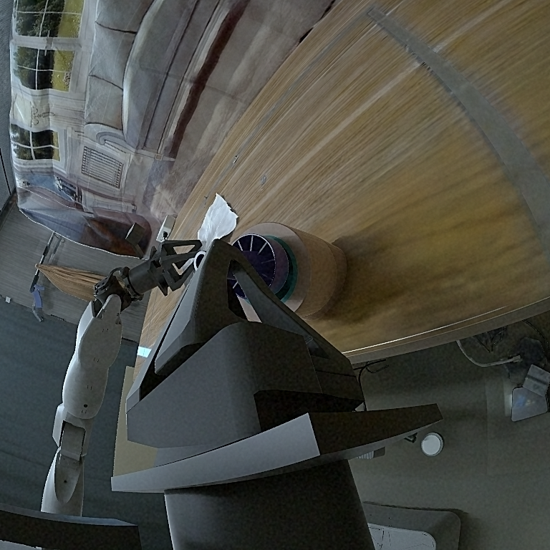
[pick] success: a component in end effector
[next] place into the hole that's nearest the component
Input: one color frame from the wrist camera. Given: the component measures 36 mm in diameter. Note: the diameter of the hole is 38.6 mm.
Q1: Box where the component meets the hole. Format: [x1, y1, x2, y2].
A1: [200, 220, 330, 350]
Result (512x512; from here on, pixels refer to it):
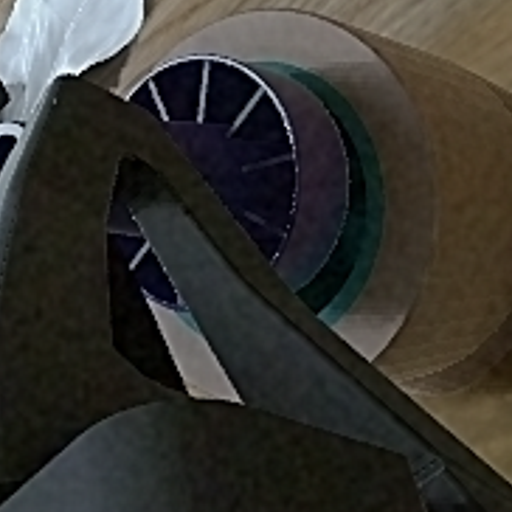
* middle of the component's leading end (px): (254, 188)
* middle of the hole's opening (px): (253, 207)
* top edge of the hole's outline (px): (261, 79)
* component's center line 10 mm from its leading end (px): (214, 184)
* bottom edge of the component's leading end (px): (246, 303)
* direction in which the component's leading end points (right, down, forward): [0.54, 0.03, 0.84]
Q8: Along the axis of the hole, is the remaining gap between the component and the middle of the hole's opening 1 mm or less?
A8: yes
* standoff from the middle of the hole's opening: 0.7 mm
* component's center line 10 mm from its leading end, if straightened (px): (215, 185)
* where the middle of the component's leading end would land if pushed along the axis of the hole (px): (256, 188)
